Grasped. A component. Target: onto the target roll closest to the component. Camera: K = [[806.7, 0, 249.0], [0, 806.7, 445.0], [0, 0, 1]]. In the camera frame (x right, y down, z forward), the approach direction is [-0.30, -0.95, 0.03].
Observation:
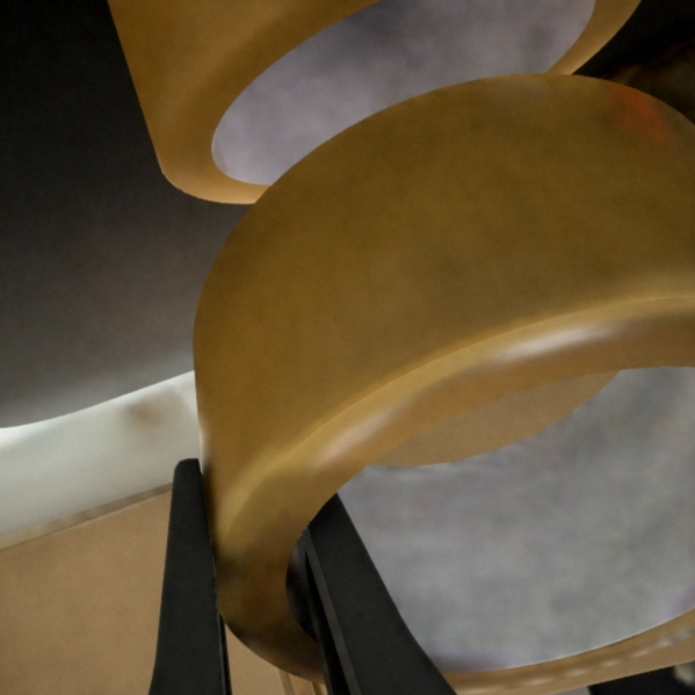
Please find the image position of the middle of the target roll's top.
(395, 95)
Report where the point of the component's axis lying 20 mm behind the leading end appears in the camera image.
(488, 416)
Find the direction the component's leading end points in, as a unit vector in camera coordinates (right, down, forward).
[-0.10, -0.76, 0.65]
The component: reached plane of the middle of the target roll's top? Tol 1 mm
No
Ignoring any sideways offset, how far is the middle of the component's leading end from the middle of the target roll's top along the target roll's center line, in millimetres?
48.7 mm
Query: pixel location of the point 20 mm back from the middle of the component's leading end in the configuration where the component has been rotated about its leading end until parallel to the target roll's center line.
(490, 440)
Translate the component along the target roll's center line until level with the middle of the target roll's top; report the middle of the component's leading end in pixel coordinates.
(373, 82)
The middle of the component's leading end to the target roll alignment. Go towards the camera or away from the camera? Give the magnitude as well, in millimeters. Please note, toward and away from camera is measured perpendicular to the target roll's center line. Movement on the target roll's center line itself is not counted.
10.2 mm away
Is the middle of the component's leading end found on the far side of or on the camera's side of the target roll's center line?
Camera's side
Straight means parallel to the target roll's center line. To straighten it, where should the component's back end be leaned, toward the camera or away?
It should be leaned away from the camera.
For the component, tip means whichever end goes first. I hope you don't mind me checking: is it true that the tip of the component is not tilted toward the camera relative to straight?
Yes
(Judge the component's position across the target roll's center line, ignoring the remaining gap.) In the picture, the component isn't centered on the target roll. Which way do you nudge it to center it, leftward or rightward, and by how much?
Rightward, 3.0 mm
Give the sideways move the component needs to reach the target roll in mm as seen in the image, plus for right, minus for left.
+3.0 mm
